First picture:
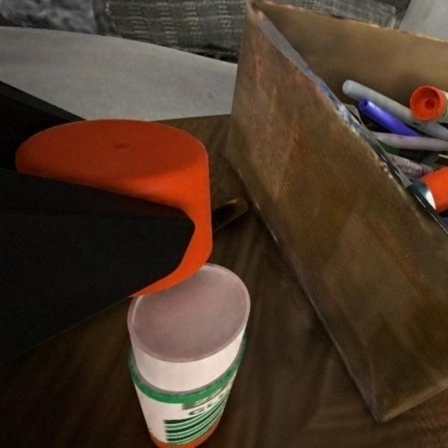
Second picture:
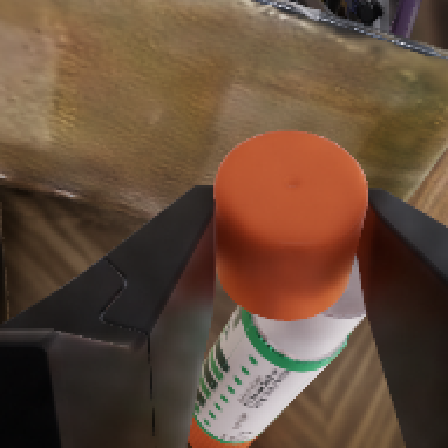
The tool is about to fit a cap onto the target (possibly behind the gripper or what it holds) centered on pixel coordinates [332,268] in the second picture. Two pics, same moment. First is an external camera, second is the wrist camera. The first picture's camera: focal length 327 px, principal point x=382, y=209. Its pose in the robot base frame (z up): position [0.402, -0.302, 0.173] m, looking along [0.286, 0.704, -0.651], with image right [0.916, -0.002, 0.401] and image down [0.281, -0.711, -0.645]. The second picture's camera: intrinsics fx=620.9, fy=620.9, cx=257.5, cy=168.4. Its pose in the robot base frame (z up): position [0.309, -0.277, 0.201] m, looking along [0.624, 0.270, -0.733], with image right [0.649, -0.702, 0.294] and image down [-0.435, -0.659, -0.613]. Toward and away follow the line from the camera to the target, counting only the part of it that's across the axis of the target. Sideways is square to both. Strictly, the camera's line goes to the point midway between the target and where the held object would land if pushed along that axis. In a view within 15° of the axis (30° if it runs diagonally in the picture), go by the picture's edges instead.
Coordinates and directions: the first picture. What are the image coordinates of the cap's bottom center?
x=141, y=249
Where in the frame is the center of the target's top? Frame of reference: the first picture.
x=193, y=307
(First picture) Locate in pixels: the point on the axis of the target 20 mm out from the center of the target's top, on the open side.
x=196, y=256
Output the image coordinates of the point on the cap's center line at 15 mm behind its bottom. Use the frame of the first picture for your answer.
x=130, y=187
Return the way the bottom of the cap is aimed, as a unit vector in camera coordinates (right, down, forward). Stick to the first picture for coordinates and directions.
[-0.24, 0.82, 0.52]
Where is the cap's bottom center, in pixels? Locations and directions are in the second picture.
x=283, y=260
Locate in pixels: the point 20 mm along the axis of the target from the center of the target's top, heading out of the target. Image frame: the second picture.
x=373, y=214
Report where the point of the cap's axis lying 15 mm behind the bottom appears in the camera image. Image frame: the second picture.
x=288, y=212
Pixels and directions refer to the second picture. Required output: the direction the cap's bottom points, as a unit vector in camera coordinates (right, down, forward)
[-0.03, 0.67, 0.75]
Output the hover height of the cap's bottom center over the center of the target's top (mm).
7 mm
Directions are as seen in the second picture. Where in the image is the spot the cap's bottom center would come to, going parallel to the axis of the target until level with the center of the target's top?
x=271, y=278
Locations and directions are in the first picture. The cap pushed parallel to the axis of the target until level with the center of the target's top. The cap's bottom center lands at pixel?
x=144, y=268
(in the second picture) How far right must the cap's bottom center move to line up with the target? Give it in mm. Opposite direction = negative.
+9
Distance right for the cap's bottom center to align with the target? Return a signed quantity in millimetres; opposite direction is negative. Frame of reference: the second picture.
+9
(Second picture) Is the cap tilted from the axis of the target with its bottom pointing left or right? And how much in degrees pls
right, 14°
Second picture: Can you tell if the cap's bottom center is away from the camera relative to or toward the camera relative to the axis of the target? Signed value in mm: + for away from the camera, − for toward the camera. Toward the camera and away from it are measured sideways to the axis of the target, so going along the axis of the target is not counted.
-11
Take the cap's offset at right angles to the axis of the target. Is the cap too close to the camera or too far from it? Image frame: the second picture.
Too close
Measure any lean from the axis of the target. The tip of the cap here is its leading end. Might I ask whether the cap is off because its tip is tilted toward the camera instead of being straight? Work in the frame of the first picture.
Yes
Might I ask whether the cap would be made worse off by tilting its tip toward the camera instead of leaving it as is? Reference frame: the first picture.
Yes
